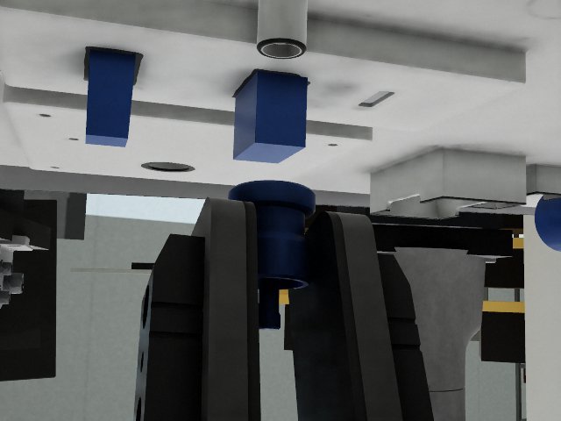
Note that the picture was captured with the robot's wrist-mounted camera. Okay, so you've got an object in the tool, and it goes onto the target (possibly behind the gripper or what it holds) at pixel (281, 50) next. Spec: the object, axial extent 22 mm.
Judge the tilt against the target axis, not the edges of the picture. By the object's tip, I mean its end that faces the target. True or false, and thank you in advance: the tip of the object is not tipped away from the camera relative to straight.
False
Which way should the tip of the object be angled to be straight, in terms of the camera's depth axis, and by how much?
Toward the camera, 8.9°
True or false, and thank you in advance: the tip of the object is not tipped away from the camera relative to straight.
False
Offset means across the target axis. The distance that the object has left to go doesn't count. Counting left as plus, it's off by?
0.8 mm
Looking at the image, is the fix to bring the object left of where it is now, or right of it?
The fix is to bring it right.
